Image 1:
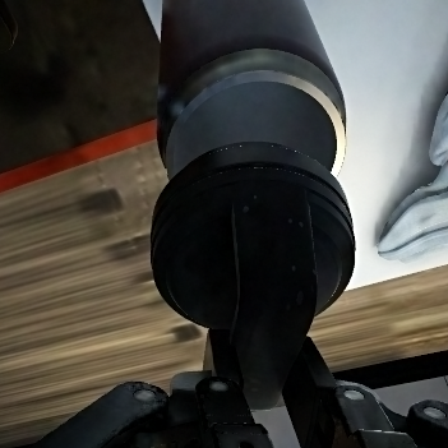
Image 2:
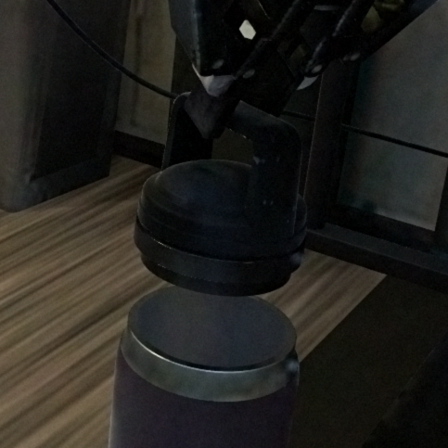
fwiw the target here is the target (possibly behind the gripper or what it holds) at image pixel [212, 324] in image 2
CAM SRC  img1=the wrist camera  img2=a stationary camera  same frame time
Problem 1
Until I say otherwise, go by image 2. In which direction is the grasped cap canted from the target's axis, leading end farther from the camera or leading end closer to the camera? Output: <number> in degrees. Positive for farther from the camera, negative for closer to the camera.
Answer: -2
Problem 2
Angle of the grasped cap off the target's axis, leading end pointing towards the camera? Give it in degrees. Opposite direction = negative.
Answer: 2
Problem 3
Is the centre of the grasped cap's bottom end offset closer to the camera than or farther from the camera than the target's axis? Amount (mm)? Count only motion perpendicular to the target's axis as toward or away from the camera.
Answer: 8.7 mm farther
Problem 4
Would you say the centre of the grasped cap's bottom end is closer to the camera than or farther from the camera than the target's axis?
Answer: Farther
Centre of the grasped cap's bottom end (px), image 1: (248, 216)
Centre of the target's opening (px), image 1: (254, 160)
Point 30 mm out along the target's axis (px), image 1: (262, 204)
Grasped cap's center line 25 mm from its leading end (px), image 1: (251, 260)
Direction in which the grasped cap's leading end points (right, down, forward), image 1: [0.01, -0.77, 0.64]
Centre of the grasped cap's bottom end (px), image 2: (215, 261)
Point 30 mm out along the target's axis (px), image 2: (219, 266)
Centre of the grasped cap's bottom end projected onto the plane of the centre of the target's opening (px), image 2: (209, 314)
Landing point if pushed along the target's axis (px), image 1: (242, 175)
